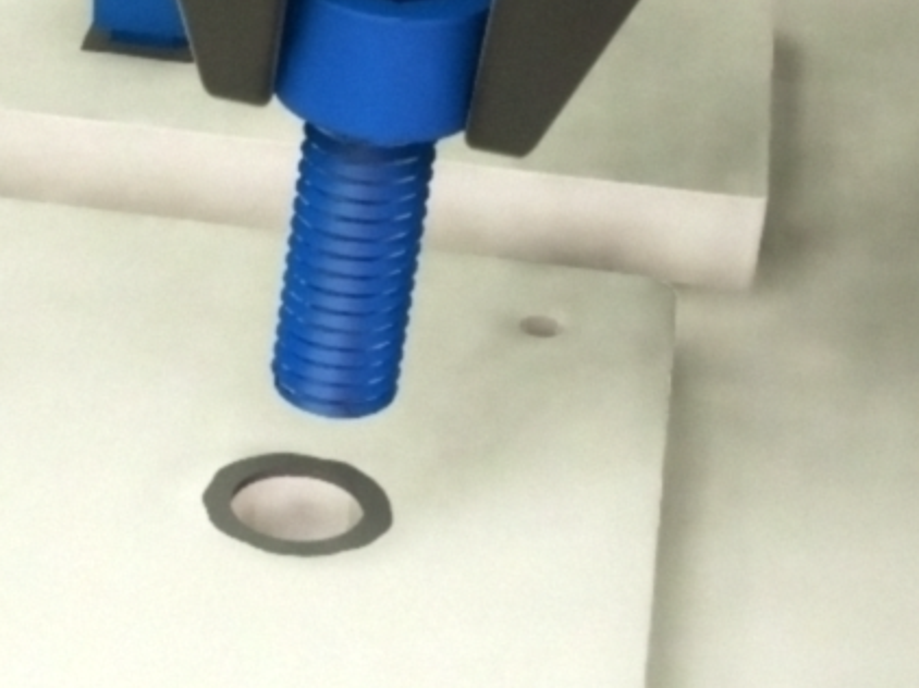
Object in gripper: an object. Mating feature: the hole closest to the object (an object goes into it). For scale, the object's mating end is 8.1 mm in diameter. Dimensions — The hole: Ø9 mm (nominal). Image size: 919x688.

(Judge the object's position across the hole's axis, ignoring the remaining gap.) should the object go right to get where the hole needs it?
no
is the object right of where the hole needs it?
yes
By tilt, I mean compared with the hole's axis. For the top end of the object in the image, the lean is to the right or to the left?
right
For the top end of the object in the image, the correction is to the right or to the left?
left
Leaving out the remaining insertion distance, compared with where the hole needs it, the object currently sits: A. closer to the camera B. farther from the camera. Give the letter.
A
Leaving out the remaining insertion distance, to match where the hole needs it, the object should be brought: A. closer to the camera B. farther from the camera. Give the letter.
B
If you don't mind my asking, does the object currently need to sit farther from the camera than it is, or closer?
farther
